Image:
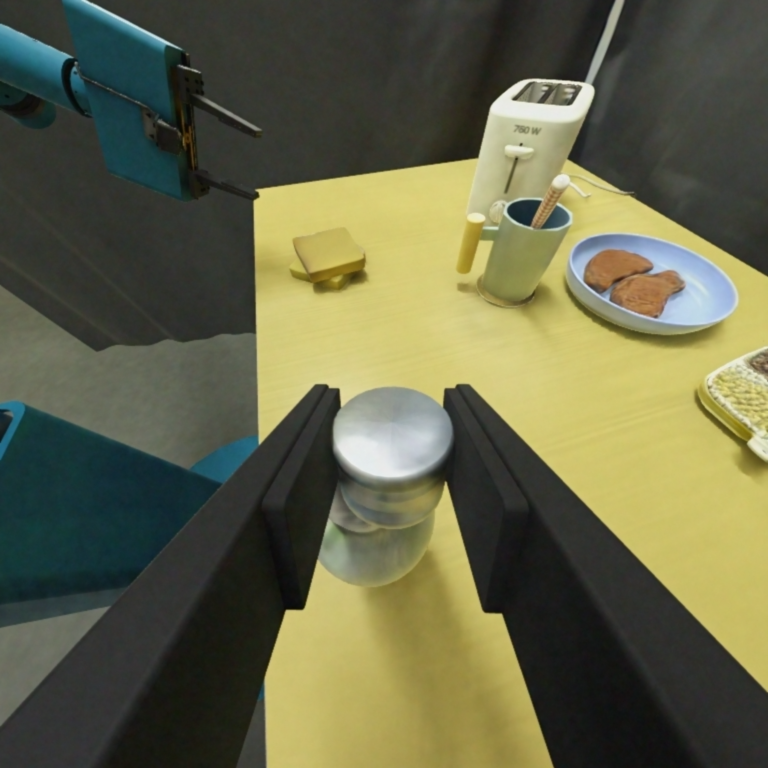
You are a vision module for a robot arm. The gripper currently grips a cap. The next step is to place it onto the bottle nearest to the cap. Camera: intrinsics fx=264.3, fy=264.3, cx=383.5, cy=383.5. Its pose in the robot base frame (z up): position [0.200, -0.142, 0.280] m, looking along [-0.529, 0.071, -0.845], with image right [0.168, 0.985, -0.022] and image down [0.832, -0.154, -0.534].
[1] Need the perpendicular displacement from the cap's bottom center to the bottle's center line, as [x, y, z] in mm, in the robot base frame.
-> [-3.2, -10.3, 0.0]

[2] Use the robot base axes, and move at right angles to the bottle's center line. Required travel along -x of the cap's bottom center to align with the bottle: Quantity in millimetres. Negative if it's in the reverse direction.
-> +3.2

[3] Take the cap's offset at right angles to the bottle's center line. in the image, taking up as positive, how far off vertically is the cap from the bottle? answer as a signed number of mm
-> -1.4 mm

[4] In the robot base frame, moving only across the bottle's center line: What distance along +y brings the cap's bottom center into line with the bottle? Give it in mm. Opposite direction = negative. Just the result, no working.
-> -10.3

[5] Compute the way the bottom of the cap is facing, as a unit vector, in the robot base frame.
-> [0.33, -0.06, -0.94]

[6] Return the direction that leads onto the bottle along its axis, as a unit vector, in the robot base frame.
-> [0.00, 0.00, -1.00]

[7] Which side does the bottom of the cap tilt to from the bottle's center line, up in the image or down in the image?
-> down

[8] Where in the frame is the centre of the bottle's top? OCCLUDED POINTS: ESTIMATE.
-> (357, 478)

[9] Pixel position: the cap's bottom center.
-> (392, 477)

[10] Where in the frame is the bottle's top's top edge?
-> (359, 437)

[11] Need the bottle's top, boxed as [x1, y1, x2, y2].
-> [314, 437, 400, 527]

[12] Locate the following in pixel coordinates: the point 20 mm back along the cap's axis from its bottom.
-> (392, 429)

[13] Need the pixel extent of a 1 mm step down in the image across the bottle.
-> 3.3

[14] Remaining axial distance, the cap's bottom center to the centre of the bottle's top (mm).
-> Can't tell exactly from nearly end-on: about 1 to 12 mm. A look from the side would help.

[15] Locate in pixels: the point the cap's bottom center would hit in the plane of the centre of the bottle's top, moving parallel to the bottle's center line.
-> (391, 483)

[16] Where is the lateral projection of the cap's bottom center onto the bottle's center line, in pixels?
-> (354, 472)

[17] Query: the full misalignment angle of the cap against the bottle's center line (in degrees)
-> 19.9°
